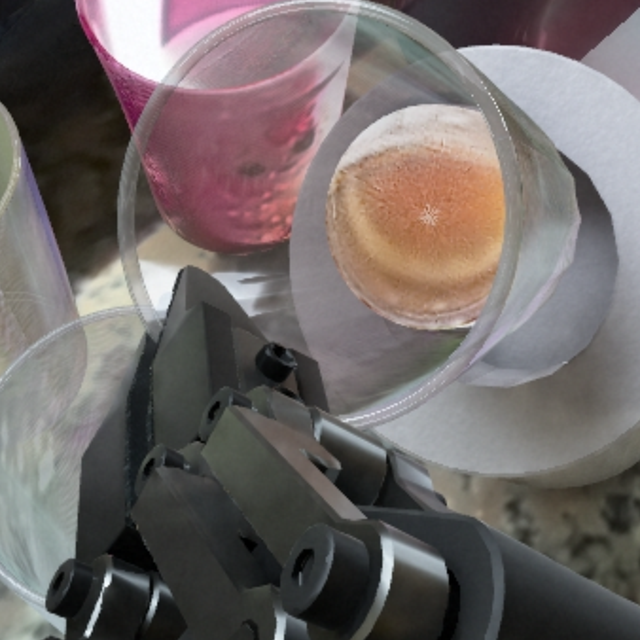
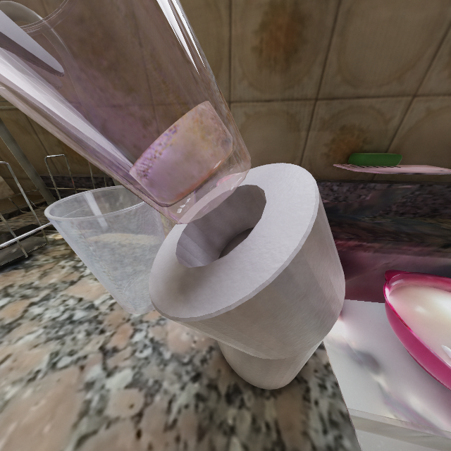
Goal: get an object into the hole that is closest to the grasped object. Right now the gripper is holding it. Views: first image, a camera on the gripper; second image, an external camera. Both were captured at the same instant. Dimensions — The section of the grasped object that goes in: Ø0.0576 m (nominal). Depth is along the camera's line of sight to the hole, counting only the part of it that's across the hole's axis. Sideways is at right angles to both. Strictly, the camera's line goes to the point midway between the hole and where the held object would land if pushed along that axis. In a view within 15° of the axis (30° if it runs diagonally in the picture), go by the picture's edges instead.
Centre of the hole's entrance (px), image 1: (488, 256)
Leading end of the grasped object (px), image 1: (468, 217)
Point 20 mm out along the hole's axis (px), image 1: (469, 257)
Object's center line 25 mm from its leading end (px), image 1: (436, 216)
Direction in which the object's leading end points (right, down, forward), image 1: [0.34, 0.11, 0.93]
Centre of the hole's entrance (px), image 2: (216, 219)
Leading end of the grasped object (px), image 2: (211, 191)
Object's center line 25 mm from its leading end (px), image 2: (176, 148)
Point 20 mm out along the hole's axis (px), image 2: (191, 191)
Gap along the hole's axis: 12.7 mm
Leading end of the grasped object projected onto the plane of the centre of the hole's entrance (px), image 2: (225, 208)
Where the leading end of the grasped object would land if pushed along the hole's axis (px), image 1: (480, 218)
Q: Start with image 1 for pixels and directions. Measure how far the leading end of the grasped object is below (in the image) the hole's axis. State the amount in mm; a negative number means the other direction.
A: -8.6
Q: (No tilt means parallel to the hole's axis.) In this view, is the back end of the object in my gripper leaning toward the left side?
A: Yes
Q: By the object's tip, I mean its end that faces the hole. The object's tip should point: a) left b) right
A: a
